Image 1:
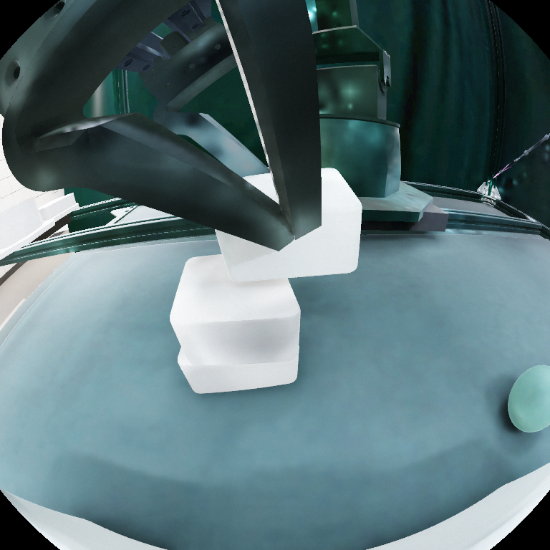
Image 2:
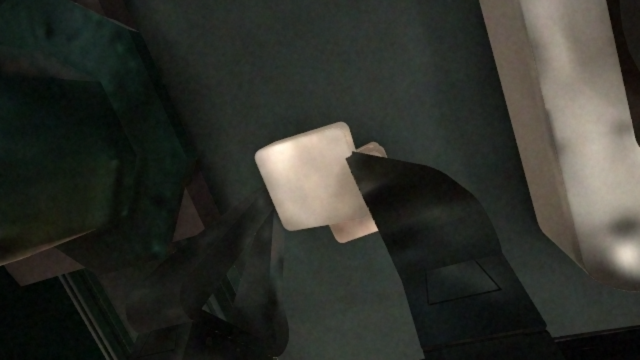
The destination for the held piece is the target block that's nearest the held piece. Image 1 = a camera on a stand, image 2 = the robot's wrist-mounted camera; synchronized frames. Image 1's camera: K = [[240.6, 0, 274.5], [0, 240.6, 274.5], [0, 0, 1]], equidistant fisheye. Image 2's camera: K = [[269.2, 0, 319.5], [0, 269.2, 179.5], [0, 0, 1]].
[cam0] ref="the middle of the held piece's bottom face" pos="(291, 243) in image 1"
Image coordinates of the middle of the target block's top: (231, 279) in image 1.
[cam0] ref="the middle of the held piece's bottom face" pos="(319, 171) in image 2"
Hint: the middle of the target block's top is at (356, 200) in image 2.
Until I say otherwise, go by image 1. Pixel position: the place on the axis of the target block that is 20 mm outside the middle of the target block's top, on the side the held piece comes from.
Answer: (223, 224)
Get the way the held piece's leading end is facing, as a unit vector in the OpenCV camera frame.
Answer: [0.12, 0.77, 0.63]
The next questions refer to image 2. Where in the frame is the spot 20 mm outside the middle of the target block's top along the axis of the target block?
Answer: (349, 215)
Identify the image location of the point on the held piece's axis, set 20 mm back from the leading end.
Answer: (311, 184)
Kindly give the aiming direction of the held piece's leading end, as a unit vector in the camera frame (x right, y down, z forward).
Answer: [0.16, -0.31, 0.94]
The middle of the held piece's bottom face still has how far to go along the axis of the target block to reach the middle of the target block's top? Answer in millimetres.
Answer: 7 mm
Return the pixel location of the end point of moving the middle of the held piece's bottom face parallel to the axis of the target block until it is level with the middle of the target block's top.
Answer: (323, 168)
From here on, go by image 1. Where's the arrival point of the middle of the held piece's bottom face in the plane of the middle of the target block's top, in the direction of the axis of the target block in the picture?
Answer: (291, 260)
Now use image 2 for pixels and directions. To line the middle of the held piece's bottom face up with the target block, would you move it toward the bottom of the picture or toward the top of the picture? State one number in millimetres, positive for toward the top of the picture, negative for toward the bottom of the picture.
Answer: -16
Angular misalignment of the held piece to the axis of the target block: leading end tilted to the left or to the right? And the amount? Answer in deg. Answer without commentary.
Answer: Left, 7 degrees
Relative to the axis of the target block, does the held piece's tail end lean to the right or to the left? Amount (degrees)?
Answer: Right, 7 degrees
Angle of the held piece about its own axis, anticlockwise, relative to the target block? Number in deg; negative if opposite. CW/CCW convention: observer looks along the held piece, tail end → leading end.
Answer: -11
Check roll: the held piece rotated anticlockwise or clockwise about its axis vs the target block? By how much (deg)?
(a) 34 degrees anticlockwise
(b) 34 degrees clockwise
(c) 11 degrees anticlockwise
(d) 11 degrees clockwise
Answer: d
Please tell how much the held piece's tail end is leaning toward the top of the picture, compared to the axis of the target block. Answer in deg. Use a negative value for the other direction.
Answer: -3
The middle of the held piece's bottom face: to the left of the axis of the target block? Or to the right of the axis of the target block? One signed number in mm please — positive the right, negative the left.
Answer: -18
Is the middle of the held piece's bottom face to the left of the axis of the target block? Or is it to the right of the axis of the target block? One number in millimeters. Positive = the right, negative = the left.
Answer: -18
